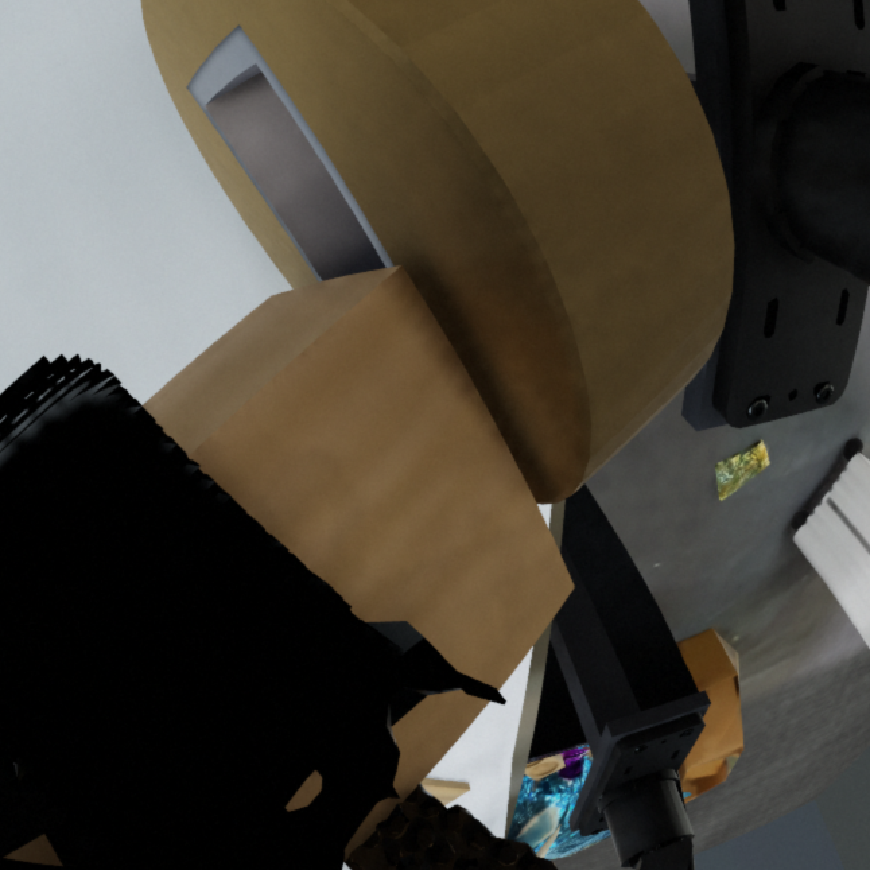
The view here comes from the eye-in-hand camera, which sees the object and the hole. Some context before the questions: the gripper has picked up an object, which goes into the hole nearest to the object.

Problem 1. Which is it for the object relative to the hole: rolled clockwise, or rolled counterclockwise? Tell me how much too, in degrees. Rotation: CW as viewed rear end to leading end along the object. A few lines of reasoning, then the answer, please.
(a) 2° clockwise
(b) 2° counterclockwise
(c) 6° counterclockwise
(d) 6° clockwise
Across its leading end, its midline runs from (327, 278) to (502, 559)
Matched to the hole, that would run from (340, 276) to (490, 554)
So it's rolled about 6° counterclockwise
=> c
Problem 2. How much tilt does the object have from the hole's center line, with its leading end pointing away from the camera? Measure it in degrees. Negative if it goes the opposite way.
15
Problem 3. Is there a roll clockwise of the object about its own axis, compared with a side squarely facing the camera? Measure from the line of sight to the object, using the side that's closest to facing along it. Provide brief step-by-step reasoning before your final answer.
Across its leading end, its midline runs from (327, 278) to (502, 559)
Square to the camera, that would run from (292, 314) to (562, 565)
So it's rolled about 33° clockwise
=> Yes
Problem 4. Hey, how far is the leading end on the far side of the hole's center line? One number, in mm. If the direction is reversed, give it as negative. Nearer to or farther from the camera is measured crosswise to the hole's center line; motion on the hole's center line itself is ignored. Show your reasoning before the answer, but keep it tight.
Leading end at (430, 437), hole at (328, 243)
Gap along the axis ≈ 6.3 mm
Pushed straight in, it lands at (464, 409)
Its miss has a component of 7.3 px toward the camera
Scale that way ≈ 1.94 px/mm
Offset = 7.3 / 1.94 = 3.8 mm
=> -3.8
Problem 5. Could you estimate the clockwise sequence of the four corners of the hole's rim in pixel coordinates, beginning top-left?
(203, 105), (255, 60), (467, 416), (370, 357)
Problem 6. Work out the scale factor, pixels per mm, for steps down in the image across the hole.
6.9
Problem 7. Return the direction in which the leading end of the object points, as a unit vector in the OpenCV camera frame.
[0.68, -0.68, 0.27]
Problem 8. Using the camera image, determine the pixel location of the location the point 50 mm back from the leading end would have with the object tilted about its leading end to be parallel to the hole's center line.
(144, 658)
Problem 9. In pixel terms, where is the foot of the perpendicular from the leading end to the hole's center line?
(293, 269)
